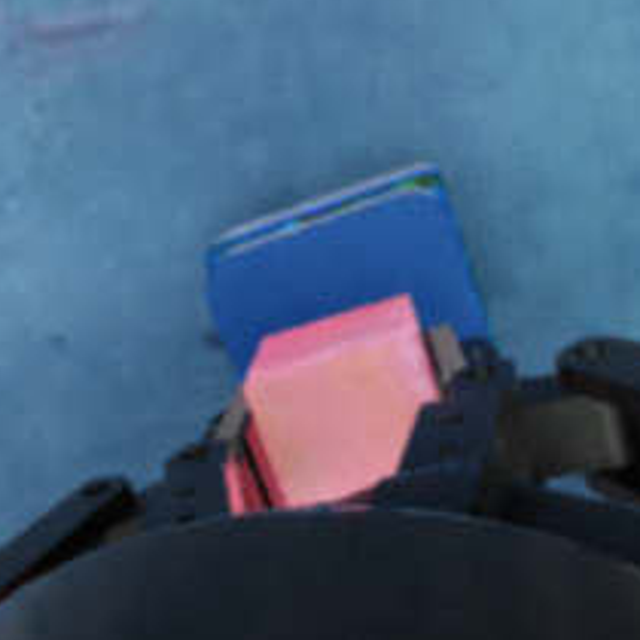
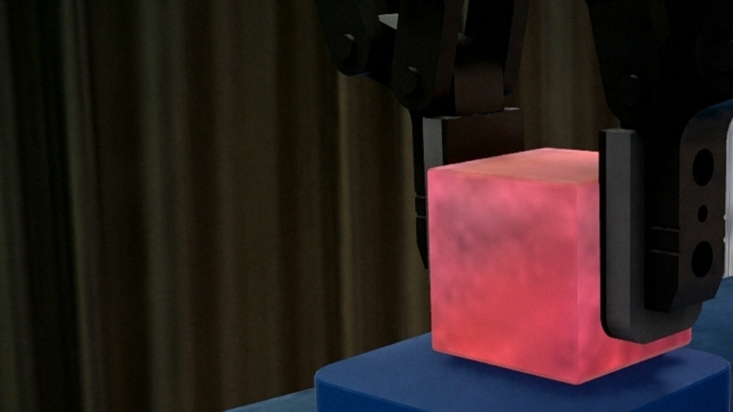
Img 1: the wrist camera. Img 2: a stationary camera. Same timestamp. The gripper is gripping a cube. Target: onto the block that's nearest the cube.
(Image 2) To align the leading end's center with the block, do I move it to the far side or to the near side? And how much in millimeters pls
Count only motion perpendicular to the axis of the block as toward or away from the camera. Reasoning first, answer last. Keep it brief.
Image 2: leading end at [561, 347], block at [521, 367]
Image 1: leading end at [357, 384], block at [358, 346]
Let g be the gap along the axis, d the offset away from image 2's camera, and s the offset to the right in image 2
s ≈ 7.5 mm
In image 2 it looks 3.7 mm out along the axis: 0.96 g + 0.3 d = 3.7
In image 1 it looks 0.4 mm across the axis (right is positive): 0.87 d - 0.49 s = 0.4
Solving: g = 2.4 mm, d = 4.7 mm
Answer: Near side, 4.7 mm
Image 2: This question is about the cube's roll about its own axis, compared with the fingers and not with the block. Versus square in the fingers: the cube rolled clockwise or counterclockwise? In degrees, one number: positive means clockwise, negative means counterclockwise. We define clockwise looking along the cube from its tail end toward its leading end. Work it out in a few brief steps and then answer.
Across its leading end, its midline runs from [491, 332] to [638, 364]
Square in the fingers, that would run from [491, 332] to [637, 364]
So it's rolled about 0°
Answer: 0
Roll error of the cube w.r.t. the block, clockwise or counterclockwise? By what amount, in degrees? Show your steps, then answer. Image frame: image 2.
Across its leading end, its midline runs from [491, 332] to [638, 364]
Matched to the block, that would run from [489, 332] to [639, 363]
So it's rolled about 2° clockwise
Answer: Clockwise, 2°
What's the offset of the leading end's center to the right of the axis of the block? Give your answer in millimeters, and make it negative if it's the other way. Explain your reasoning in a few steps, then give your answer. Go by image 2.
Leading end at [561, 347], block at [521, 367]
Gap along the axis ≈ 2.5 mm
Pushed straight on, it lands at [561, 360]
Its miss has a component of 39.7 px right
Scale that way ≈ 5.32 px/mm
Offset = 39.7 / 5.32 = 7.5 mm
Answer: 7.5
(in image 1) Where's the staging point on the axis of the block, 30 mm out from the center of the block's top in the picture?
[356, 386]
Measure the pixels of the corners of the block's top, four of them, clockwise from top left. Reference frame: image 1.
[192, 267], [439, 180], [518, 418], [284, 493]
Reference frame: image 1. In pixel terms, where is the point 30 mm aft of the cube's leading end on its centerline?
[356, 432]
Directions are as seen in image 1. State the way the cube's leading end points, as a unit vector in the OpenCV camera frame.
[0.00, -0.15, 0.99]
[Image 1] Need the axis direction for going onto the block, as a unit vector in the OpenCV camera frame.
[0.01, -0.15, 0.99]
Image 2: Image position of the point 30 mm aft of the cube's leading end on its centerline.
[559, 192]
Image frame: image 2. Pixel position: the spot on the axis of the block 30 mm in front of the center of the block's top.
[519, 210]
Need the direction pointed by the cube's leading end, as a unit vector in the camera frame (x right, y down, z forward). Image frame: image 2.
[0.04, 0.98, 0.17]
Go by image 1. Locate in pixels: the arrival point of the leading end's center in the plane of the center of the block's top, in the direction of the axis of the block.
[358, 381]
